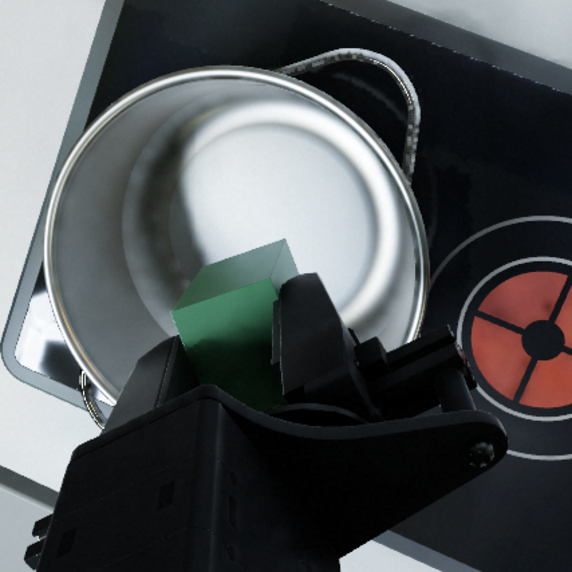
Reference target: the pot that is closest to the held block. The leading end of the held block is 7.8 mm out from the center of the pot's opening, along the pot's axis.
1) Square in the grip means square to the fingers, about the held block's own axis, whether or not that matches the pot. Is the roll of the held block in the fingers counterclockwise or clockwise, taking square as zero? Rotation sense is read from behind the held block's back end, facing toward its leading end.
Clockwise
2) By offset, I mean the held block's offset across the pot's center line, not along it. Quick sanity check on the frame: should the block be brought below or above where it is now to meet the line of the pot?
Above
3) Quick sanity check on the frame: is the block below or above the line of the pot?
Below
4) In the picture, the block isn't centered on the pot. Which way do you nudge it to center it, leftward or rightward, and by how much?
Leftward, 14.2 mm
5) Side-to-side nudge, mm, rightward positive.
-14.2 mm
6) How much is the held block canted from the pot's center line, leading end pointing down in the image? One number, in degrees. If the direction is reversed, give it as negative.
-1.3
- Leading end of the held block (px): [267, 313]
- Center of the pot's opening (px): [227, 267]
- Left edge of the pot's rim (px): [51, 259]
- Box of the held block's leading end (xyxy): [201, 237, 331, 385]
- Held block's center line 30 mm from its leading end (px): [252, 356]
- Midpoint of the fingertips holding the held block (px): [249, 334]
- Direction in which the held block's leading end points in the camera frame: [0.02, -0.15, 0.99]
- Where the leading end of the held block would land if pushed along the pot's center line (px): [273, 304]
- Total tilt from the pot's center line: 7.6°
